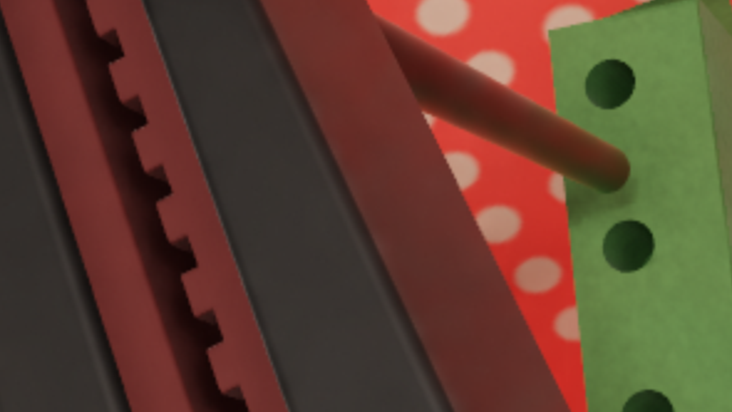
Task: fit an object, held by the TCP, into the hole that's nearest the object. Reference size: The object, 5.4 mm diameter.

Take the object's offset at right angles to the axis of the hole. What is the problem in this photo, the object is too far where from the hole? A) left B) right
B

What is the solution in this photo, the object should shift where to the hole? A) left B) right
A

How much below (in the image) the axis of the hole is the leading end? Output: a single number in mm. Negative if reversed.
-6

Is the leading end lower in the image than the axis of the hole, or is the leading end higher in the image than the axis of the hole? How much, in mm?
6 mm higher

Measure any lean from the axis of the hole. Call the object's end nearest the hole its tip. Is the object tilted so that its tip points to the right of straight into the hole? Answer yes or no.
no

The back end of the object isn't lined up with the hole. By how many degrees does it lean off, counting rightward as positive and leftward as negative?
+3°

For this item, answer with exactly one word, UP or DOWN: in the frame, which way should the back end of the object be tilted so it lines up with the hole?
UP

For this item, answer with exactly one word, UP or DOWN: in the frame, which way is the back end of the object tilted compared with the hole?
DOWN

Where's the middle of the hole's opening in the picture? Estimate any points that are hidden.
[628, 246]

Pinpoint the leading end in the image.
[607, 169]

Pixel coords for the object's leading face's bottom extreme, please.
[608, 193]

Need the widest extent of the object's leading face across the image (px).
48

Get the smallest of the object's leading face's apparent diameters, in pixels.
46

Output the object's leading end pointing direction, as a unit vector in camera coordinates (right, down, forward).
[0.35, 0.15, 0.93]

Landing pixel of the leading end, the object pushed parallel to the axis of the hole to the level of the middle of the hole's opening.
[643, 198]
